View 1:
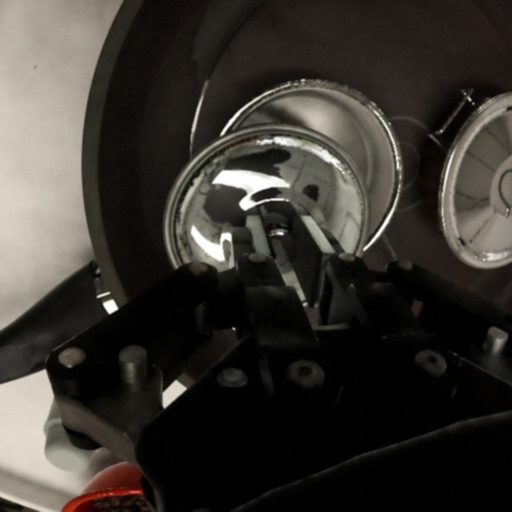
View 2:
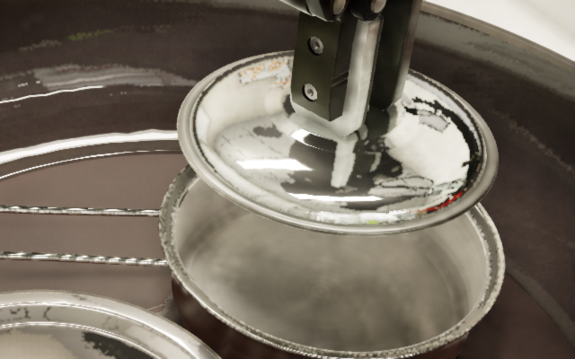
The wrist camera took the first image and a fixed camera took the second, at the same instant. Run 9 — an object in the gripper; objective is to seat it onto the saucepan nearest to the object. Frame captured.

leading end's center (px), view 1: (270, 227)
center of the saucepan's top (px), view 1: (311, 185)
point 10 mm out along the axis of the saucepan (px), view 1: (316, 191)
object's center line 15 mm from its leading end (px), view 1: (276, 242)
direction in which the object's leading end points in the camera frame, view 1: [0.00, -0.35, 0.94]
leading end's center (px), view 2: (337, 138)
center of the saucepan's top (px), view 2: (333, 230)
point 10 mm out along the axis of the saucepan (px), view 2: (338, 203)
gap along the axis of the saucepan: 13.3 mm
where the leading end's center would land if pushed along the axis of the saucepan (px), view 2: (331, 173)
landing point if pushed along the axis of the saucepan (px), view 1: (265, 217)
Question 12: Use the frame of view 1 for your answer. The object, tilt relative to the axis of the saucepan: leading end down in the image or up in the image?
up
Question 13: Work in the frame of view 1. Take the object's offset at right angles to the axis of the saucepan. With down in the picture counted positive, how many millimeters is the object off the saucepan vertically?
15.9 mm
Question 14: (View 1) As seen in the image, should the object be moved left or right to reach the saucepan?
Right
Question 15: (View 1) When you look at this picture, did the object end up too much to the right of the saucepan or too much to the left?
left
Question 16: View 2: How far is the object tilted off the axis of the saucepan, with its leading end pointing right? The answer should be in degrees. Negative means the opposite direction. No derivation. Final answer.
2
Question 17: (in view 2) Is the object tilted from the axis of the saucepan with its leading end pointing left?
no
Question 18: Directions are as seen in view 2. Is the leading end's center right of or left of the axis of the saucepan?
left
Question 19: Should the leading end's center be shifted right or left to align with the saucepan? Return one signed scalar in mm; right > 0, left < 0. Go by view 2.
3.8
